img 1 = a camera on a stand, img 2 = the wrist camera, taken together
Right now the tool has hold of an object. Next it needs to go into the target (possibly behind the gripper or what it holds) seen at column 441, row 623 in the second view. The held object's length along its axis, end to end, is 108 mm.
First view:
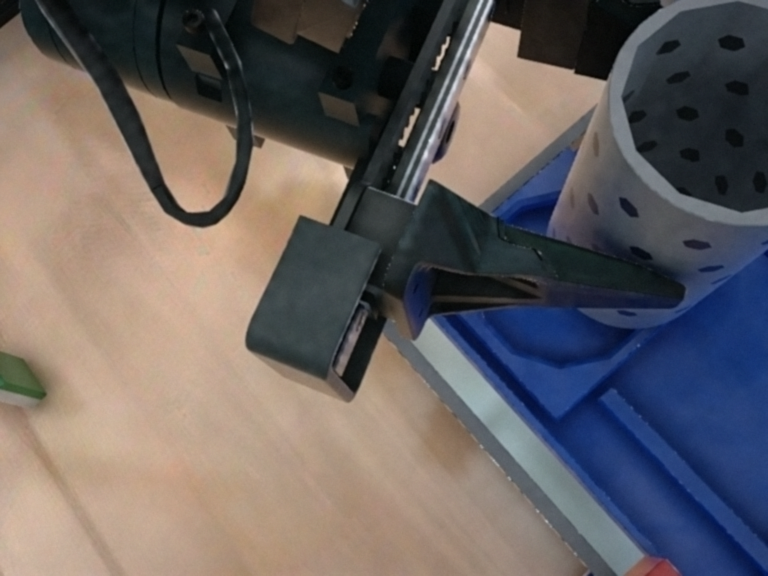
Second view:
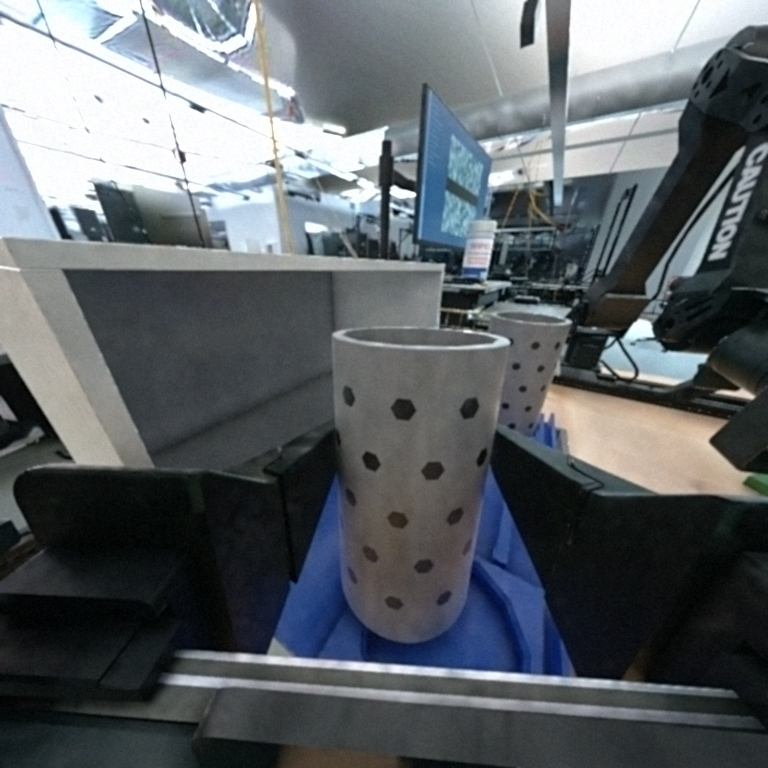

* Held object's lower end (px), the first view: (628, 248)
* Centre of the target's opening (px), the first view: (562, 276)
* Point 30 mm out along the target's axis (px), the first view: (564, 248)
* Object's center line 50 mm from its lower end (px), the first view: (668, 196)
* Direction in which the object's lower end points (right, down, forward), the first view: [0.06, 0.25, 0.97]
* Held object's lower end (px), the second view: (403, 565)
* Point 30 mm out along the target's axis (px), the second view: (451, 582)
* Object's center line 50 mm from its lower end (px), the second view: (408, 476)
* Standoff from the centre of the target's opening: 5.6 mm
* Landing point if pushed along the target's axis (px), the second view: (402, 572)
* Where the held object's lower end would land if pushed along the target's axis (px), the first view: (627, 253)
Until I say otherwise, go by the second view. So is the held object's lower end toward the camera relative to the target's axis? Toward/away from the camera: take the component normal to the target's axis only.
No
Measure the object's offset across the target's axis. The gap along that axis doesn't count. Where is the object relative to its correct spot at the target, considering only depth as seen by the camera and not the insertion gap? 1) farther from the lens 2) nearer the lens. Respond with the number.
1
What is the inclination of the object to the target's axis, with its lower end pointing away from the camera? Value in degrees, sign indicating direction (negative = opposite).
-7
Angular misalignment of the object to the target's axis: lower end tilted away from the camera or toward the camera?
Toward
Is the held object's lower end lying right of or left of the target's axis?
Left
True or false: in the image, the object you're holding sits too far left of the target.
True
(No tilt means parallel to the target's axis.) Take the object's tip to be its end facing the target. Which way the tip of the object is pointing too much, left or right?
It points too much to the right.
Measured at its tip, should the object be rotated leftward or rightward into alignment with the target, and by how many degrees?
Leftward, 3°
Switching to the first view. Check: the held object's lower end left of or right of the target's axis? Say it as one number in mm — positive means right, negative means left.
20.8
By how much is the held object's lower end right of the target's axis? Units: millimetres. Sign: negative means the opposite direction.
20.8
